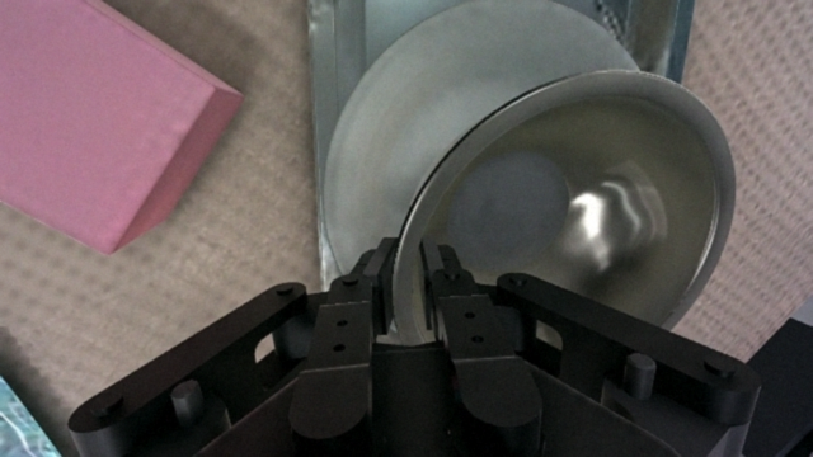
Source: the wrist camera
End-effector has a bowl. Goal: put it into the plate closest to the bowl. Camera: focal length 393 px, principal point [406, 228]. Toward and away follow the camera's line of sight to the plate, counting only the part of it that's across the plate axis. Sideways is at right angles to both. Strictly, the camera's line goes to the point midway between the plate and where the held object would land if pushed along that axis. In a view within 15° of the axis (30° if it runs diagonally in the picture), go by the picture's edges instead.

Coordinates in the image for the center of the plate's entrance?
[508, 197]
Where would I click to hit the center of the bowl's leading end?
[508, 214]
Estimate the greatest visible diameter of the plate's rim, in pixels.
352 px
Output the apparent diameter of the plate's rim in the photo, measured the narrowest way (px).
313 px
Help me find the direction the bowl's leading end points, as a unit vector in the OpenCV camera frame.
[-0.22, -0.41, 0.88]
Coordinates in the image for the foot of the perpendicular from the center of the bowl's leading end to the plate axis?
[517, 201]
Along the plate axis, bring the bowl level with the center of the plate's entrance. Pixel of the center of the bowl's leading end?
[499, 209]
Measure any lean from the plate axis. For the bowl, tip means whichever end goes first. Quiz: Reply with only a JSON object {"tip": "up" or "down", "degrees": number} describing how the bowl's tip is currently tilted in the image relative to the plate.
{"tip": "up", "degrees": 8}
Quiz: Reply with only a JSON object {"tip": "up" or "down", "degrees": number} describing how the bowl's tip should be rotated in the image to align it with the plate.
{"tip": "down", "degrees": 8}
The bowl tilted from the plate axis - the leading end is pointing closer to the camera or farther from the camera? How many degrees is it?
Closer, 5°
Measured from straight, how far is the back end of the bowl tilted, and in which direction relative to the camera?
5°, away from the camera
